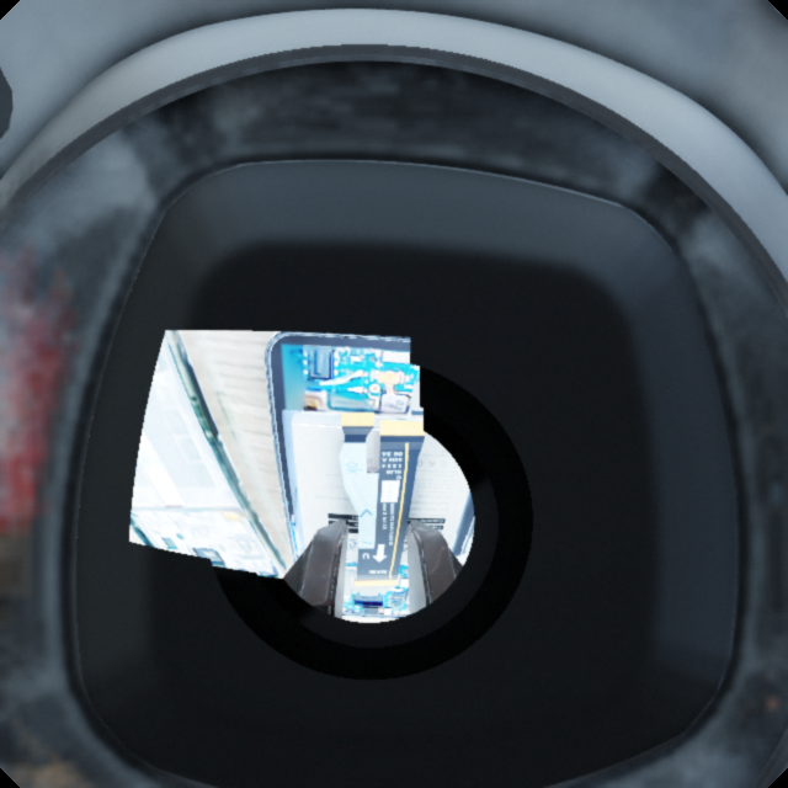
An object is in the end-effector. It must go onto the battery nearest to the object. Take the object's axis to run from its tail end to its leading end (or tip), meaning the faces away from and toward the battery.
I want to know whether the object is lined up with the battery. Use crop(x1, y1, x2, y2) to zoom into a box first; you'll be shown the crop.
crop(220, 280, 620, 680)
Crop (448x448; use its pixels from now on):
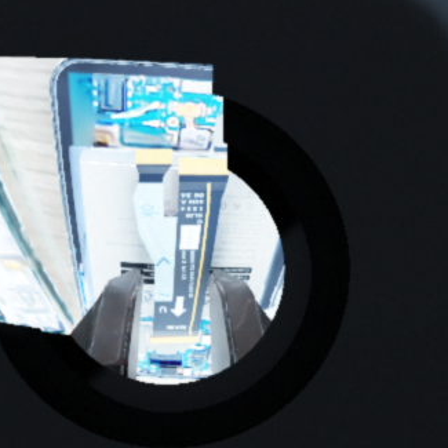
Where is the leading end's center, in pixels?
(181, 270)
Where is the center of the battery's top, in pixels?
(181, 254)
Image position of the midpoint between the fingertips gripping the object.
(176, 275)
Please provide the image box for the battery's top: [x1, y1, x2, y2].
[76, 159, 297, 316]
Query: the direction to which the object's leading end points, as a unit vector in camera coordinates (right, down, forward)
[-0.04, -0.51, 0.86]
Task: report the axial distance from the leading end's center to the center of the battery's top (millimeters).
3
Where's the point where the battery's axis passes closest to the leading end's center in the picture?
(181, 261)
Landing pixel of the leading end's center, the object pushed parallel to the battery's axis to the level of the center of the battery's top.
(181, 263)
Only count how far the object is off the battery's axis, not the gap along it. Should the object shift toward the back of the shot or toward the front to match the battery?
Toward the front
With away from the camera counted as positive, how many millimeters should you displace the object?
-4 mm
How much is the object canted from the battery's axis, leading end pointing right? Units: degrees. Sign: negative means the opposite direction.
-1
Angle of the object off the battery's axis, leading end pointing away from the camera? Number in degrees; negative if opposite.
0
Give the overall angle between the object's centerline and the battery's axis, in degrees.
2
